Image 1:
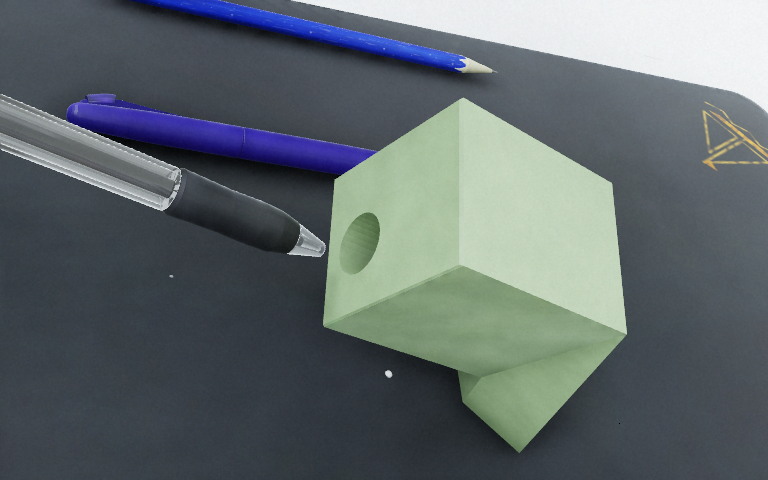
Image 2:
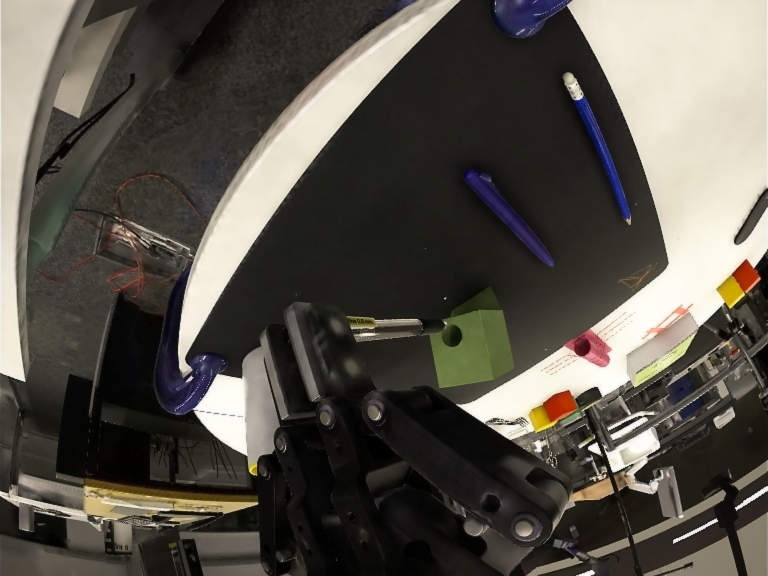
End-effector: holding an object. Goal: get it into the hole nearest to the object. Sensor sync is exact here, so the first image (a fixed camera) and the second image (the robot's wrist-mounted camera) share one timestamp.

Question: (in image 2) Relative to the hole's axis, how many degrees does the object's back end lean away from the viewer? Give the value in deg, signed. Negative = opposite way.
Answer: -0.7
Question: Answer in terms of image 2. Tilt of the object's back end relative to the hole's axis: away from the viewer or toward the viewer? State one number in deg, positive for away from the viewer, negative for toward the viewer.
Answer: -0.7
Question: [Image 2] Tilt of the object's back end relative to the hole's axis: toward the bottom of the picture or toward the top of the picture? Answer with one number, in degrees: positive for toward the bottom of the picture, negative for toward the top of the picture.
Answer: 0.4
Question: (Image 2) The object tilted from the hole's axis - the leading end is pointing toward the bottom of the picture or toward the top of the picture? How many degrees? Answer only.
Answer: Up, 0.4°
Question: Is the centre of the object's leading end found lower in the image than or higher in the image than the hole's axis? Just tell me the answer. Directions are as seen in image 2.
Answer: Higher
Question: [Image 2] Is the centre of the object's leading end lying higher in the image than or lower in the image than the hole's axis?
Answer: Higher
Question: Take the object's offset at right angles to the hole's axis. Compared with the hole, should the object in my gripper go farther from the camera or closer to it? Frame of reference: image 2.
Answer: It should go closer to the camera.
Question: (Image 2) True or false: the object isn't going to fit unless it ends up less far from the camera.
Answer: True
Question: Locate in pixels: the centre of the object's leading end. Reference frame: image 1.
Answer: (321,250)
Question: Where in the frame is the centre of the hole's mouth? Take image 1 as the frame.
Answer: (359,243)
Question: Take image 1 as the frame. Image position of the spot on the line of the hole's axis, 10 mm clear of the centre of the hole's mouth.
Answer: (324,229)
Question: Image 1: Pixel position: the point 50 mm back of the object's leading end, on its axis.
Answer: (126,171)
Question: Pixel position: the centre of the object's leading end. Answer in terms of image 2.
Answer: (445,325)
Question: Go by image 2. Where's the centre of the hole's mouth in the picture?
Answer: (451,335)
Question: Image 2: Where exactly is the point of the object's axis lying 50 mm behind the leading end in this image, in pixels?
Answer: (406,327)
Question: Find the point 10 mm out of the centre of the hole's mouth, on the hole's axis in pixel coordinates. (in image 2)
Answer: (445,336)
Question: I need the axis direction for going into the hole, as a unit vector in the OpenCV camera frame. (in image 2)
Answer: [0.59, 0.06, 0.81]
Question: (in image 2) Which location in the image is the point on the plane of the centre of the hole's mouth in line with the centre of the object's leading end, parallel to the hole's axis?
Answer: (448,324)
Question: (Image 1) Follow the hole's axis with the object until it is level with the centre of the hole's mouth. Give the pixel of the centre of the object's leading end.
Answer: (338,256)
